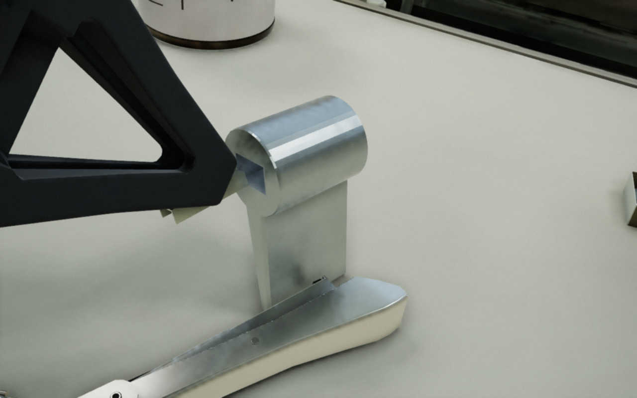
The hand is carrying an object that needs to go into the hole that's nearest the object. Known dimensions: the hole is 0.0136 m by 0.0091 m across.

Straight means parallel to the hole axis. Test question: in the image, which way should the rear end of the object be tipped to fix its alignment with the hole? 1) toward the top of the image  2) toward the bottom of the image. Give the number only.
1

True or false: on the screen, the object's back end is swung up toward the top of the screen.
False

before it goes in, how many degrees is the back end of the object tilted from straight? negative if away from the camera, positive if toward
-2°

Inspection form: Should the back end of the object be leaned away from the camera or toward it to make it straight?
The back end should be leaned 2° toward the camera.

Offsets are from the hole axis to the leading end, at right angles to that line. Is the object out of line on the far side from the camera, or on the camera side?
On the far side from the camera, 4.3 mm.

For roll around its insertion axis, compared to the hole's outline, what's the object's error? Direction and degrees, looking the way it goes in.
Counterclockwise 11°
